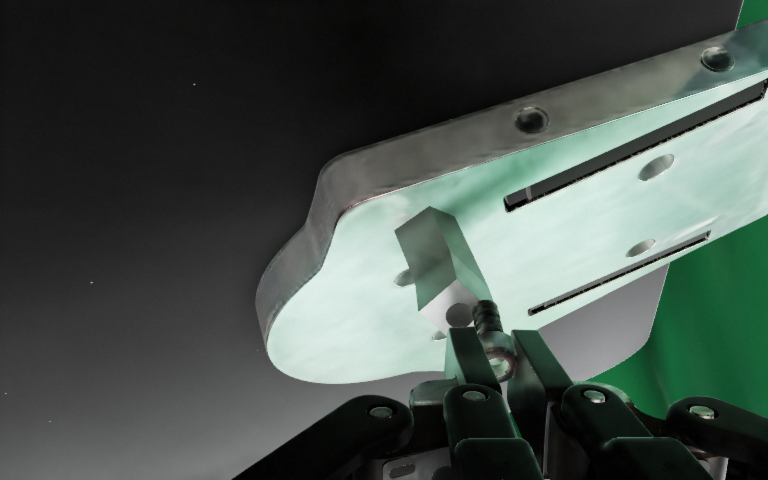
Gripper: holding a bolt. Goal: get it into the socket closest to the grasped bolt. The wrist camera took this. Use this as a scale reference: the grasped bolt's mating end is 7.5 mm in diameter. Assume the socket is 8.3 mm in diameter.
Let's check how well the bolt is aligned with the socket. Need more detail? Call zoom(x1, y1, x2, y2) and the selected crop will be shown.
zoom(400, 230, 550, 380)
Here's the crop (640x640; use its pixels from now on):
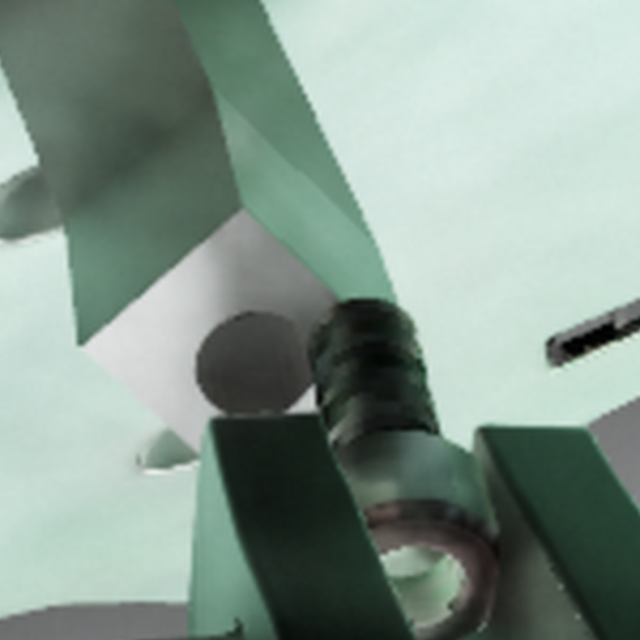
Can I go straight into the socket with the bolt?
Not yet. Swing the bolt's back end 3° right and 8° toward the camera, pivoting on its leading end. Move the bolt 7 mm left. Then push it straight in.
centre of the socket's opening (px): (255, 366)
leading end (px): (362, 342)
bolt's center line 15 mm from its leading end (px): (392, 488)
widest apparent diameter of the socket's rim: 124 px
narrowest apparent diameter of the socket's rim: 107 px
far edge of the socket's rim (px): (270, 417)
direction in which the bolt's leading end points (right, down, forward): [0.02, -0.51, 0.86]
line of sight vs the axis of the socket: 30°
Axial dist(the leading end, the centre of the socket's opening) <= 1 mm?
yes
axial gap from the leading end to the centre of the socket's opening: 1 mm
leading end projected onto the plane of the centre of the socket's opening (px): (360, 337)
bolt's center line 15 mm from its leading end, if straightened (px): (399, 460)
